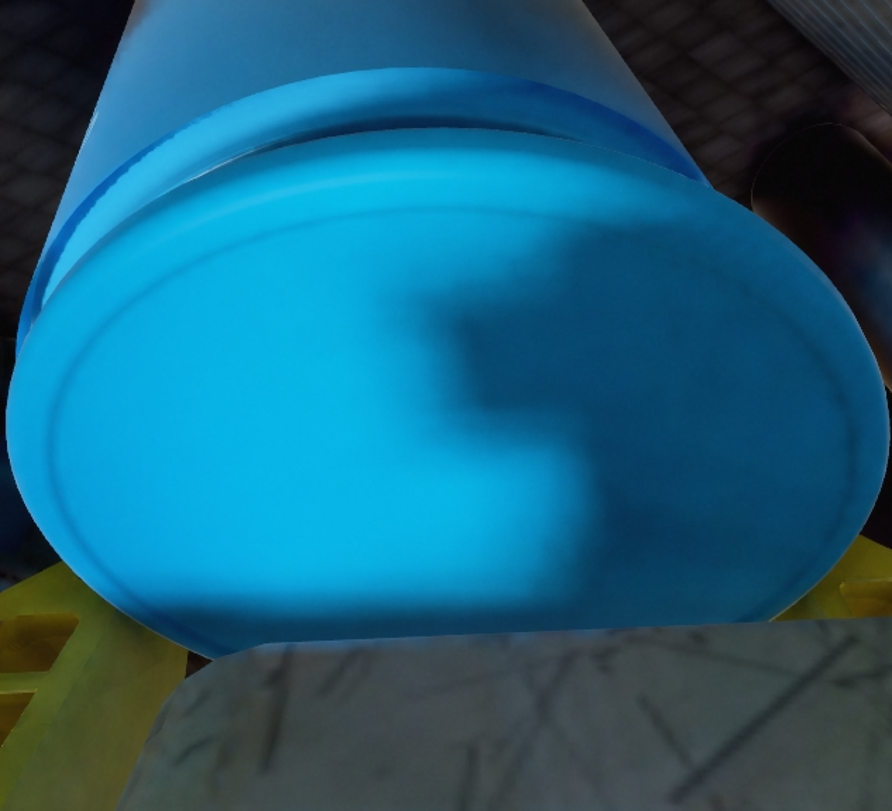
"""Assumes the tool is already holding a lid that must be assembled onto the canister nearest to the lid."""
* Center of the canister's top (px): [428, 433]
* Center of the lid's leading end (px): [468, 500]
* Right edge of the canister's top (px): [742, 377]
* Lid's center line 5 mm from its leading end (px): [467, 533]
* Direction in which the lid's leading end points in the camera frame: [-0.05, -0.72, 0.69]
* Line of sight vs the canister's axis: 48°
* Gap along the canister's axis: 12 mm
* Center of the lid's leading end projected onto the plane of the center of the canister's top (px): [455, 433]
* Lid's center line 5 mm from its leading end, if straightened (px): [474, 532]

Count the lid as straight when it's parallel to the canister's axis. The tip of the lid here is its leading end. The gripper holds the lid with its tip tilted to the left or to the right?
The tip is tilted to the right.

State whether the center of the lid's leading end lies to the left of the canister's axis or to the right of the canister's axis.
Right

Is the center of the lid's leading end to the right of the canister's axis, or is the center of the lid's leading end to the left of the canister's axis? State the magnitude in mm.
4 mm right

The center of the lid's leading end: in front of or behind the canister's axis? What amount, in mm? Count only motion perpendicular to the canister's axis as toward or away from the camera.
1 mm behind

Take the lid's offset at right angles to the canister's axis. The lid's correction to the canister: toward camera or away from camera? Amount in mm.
Toward camera, 1 mm.
